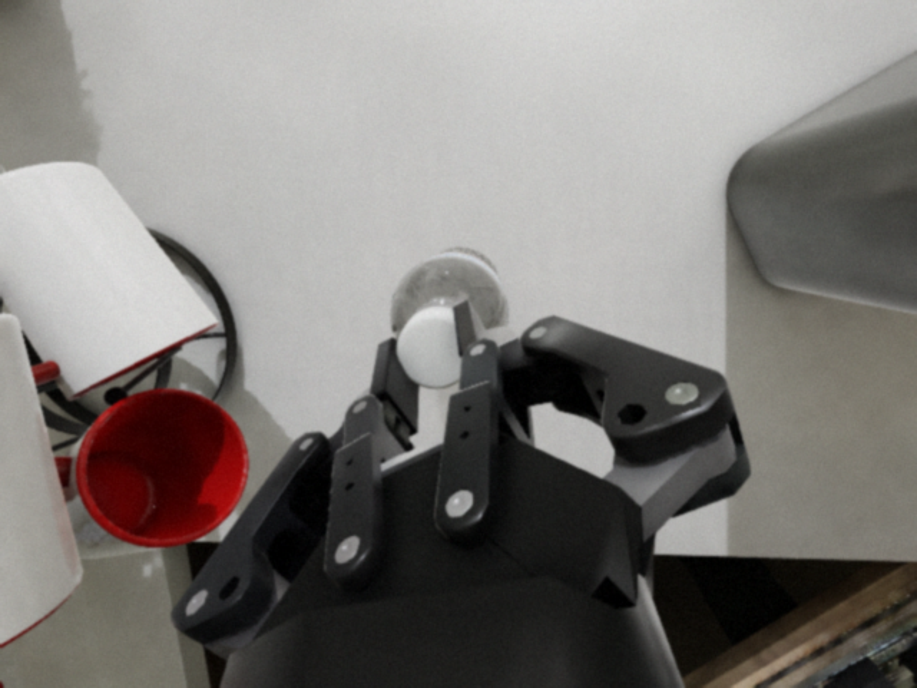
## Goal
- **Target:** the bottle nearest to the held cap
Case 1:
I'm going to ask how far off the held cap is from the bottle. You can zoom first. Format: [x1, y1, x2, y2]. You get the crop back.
[390, 250, 560, 420]
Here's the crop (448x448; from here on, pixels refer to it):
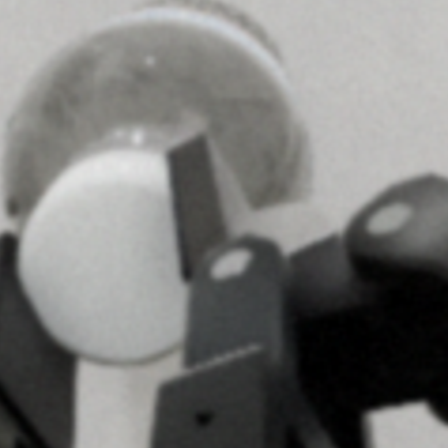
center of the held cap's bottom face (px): (127, 247)
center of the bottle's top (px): (137, 222)
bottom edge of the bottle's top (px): (138, 309)
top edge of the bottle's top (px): (137, 131)
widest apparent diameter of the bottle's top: 182 px
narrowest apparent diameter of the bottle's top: 175 px
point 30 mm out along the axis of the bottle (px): (121, 265)
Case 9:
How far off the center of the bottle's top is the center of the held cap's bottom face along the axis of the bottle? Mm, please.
Hard to tell from nearly end-on: roughly 11 to 34 mm. A side view would help.
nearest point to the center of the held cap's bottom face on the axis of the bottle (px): (123, 258)
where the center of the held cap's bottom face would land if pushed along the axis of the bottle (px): (141, 212)
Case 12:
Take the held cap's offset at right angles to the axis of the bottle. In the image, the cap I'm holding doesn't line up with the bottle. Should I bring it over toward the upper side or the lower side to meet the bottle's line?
lower
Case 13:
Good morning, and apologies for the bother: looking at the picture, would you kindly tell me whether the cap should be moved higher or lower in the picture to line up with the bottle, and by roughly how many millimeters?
Lower, by 1.8 mm
